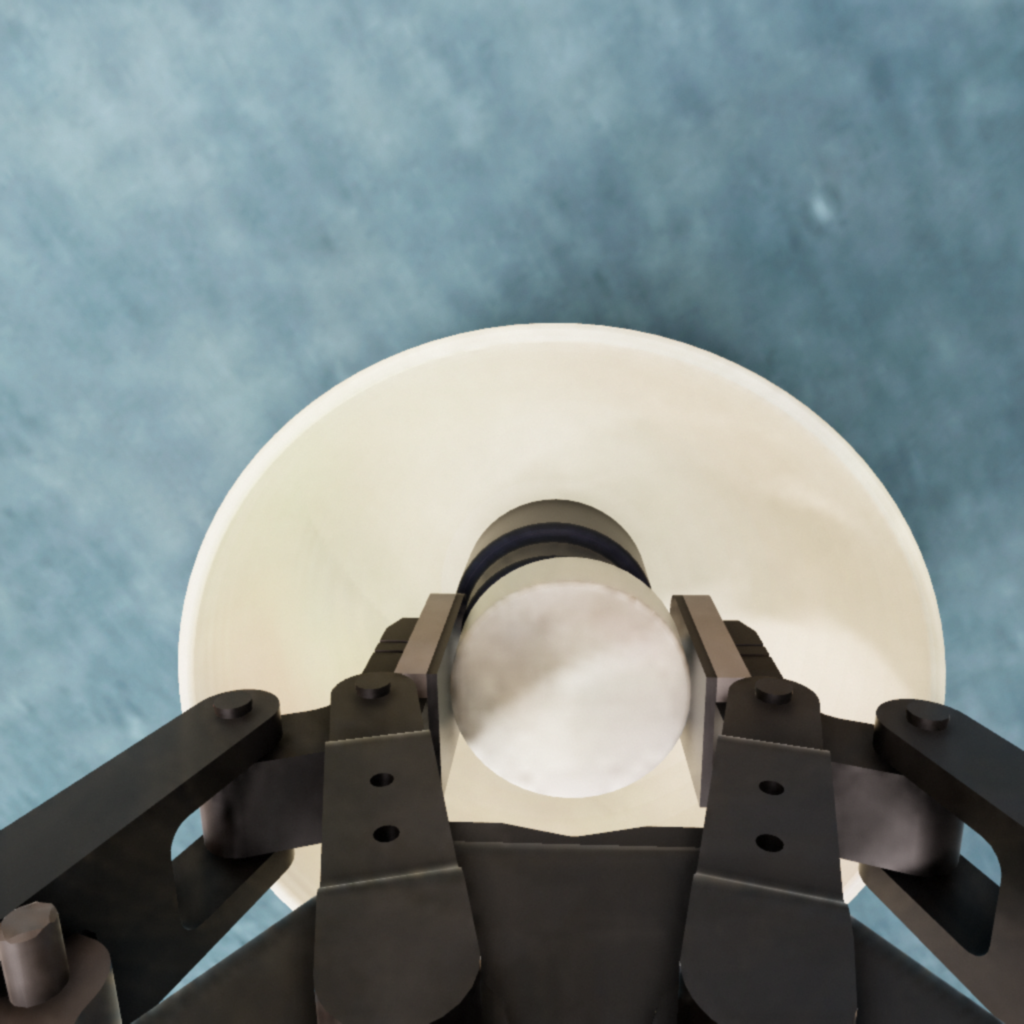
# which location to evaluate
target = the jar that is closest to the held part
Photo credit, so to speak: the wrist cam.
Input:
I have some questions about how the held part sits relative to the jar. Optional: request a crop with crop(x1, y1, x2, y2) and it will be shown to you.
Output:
crop(380, 470, 760, 850)
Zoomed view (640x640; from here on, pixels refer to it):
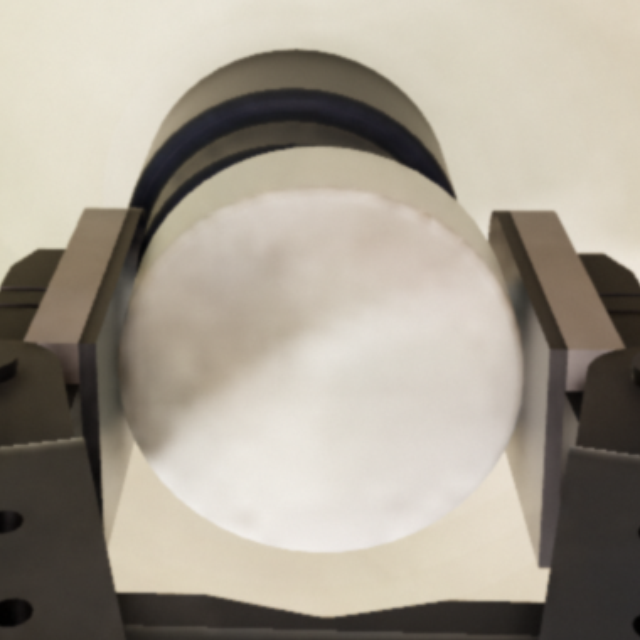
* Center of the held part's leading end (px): (318, 322)
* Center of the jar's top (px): (291, 301)
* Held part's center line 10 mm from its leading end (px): (319, 367)
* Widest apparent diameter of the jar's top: 314 px
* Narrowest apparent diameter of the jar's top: 281 px
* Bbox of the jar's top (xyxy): [134, 154, 448, 439]
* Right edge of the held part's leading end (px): (508, 325)
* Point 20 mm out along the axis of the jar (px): (288, 394)
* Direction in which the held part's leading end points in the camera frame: [0.06, -0.27, 0.96]
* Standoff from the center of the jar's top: 0.2 cm
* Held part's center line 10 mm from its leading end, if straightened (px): (318, 367)
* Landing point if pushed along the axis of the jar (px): (318, 313)

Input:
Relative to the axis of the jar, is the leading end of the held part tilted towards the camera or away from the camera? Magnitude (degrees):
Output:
0 degrees

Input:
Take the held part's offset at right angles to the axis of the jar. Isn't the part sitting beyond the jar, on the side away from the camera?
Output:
Yes

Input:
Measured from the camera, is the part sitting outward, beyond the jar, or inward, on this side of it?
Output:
Outward

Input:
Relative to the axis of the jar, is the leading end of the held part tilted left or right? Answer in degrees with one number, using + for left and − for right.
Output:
0

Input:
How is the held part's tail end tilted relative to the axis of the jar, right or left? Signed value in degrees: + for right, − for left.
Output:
0
